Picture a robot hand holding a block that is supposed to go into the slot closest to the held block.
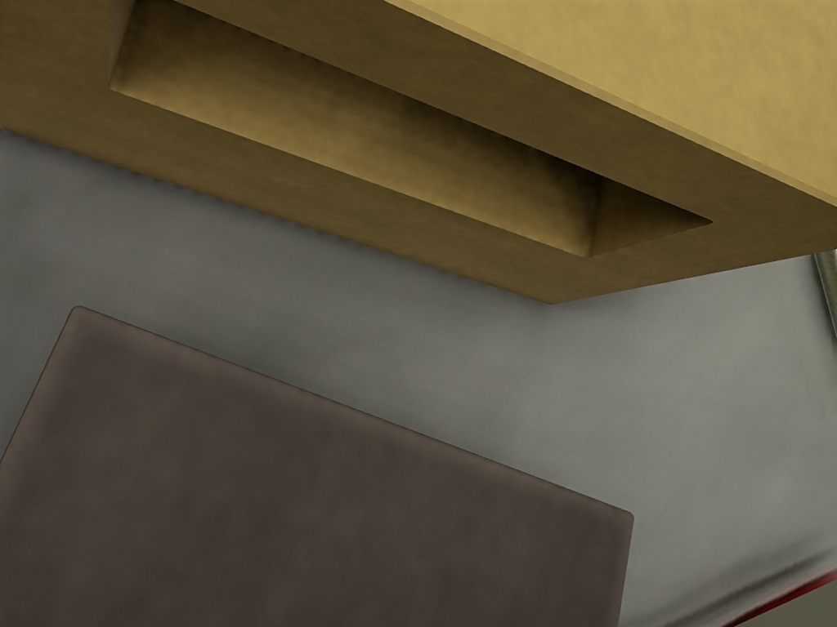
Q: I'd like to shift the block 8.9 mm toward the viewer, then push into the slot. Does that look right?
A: Not yet. Swing the block's tail end 4.1° to the right and 9.4° away from the viewer, pivoting on its leading end. Then make that move, and push it straight in.
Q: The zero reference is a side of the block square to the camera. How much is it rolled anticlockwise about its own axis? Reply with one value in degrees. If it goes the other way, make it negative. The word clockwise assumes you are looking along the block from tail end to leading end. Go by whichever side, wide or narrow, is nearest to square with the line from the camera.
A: -19.5
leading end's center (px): (356, 431)
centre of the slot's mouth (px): (414, 155)
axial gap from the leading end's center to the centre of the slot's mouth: 33.3 mm
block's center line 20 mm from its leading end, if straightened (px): (318, 598)
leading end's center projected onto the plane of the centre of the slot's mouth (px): (411, 182)
